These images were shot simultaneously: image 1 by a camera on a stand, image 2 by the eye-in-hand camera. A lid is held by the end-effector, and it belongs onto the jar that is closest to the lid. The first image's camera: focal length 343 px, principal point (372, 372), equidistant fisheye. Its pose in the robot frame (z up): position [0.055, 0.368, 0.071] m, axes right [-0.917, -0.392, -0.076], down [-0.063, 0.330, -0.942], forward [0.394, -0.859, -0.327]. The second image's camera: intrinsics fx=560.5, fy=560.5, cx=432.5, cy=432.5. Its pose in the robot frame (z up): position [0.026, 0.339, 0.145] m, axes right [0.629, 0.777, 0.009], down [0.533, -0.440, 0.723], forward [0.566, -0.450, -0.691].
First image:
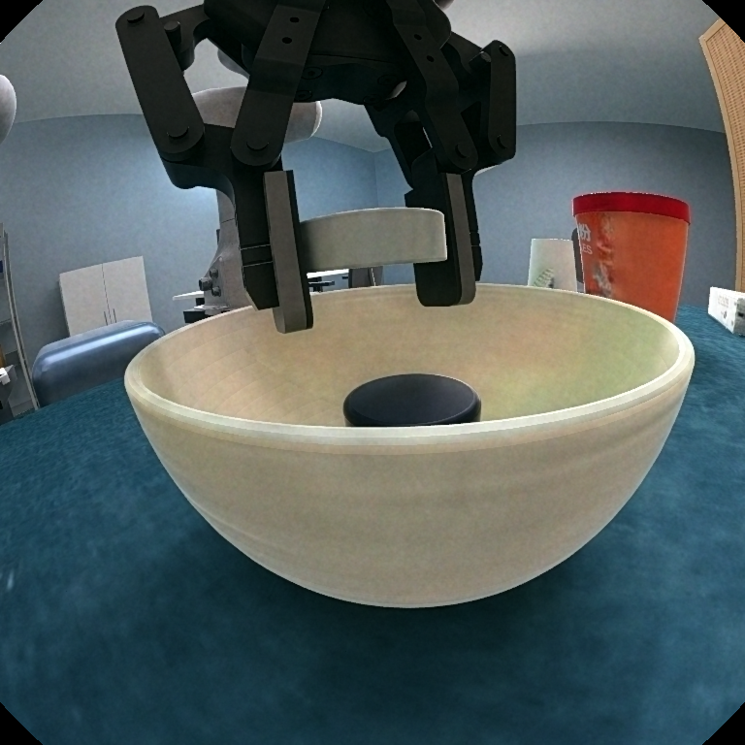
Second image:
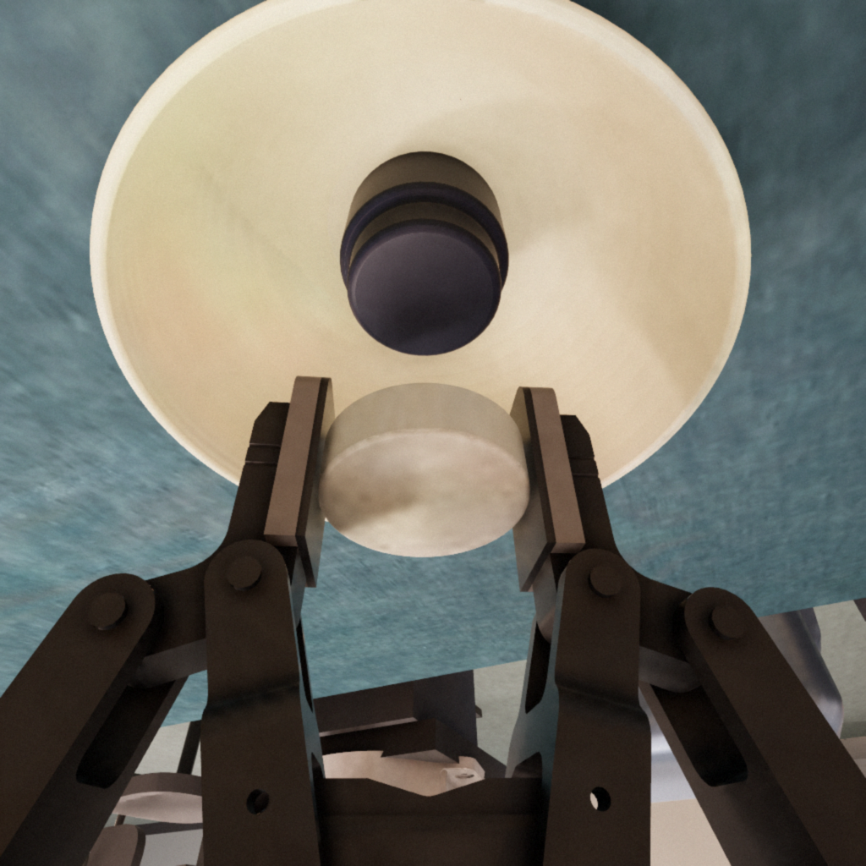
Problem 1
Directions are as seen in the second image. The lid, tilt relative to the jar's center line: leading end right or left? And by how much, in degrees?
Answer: Left, 0.7°
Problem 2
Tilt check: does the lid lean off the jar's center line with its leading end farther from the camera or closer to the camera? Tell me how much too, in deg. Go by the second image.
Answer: Closer, 0.8°
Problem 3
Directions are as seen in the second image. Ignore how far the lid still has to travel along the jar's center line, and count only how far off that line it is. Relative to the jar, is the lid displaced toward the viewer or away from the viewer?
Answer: Away from the viewer
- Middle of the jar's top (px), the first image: (411, 394)
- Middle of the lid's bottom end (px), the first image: (371, 265)
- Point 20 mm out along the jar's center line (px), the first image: (407, 313)
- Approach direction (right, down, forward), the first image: [0.08, 0.94, 0.33]
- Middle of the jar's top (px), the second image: (424, 298)
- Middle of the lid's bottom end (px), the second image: (423, 454)
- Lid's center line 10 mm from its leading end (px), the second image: (424, 493)
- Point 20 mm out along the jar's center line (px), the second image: (424, 354)
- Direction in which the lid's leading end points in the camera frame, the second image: [-0.02, -0.73, 0.68]
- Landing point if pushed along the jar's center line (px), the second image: (424, 357)
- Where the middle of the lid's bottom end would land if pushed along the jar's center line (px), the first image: (379, 376)
